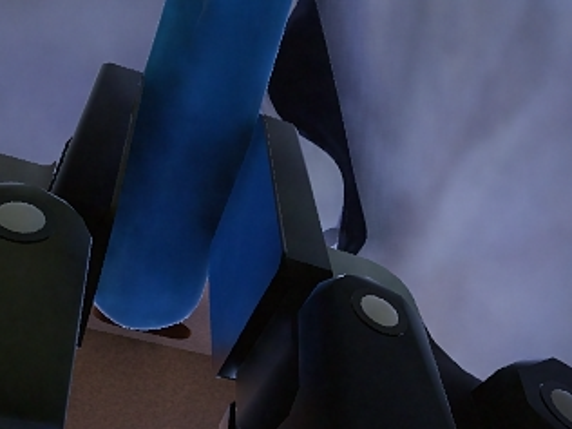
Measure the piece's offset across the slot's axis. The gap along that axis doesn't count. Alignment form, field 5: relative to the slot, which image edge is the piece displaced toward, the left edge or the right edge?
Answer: Left edge
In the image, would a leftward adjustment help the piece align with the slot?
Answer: No
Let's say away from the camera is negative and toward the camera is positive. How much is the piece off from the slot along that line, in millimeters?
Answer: +14.1 mm
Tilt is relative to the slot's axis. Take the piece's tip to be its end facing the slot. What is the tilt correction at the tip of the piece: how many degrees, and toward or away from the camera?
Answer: 15.2° toward the camera
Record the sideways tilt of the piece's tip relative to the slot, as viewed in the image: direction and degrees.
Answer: Left, 1.8°
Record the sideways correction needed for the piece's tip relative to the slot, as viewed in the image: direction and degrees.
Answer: Right, 1.8°
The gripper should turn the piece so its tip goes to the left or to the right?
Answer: So the tip goes to the right.
